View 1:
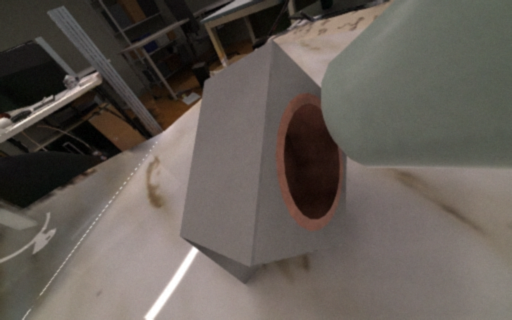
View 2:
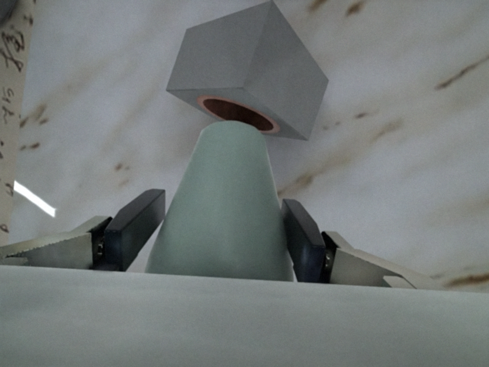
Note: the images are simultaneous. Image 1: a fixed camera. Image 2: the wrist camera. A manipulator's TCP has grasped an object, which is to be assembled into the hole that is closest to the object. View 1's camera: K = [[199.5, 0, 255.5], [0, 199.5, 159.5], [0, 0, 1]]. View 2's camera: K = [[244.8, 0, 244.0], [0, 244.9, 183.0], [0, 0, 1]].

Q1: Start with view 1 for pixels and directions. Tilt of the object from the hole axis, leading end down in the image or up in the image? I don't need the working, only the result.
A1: Down
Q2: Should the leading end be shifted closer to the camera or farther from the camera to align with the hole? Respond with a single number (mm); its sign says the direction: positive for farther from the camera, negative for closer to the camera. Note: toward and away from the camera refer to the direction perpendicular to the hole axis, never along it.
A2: +6.2
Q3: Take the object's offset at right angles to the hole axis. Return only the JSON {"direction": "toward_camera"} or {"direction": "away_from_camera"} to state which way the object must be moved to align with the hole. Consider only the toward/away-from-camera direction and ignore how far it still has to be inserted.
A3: {"direction": "away_from_camera"}
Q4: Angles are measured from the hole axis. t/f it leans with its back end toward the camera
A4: false
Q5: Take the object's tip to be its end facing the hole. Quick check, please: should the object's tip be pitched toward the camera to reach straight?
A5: No
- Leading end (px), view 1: (327, 124)
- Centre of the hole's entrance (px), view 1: (317, 160)
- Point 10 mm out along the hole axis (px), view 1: (343, 159)
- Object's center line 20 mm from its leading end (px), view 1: (398, 96)
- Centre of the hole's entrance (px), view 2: (238, 116)
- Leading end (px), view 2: (234, 124)
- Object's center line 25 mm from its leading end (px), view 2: (230, 169)
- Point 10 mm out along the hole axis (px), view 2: (232, 132)
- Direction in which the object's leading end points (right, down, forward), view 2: [0.09, -0.99, 0.12]
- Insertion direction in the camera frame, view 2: [0.32, -0.95, 0.01]
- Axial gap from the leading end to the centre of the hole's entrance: 8.2 mm
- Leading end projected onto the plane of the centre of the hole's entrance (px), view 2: (239, 109)
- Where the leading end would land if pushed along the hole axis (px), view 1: (305, 128)
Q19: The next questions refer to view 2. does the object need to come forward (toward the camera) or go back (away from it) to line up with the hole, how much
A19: back, 14.0 mm
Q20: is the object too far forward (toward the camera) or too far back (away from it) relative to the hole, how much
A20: too far forward, 14.0 mm
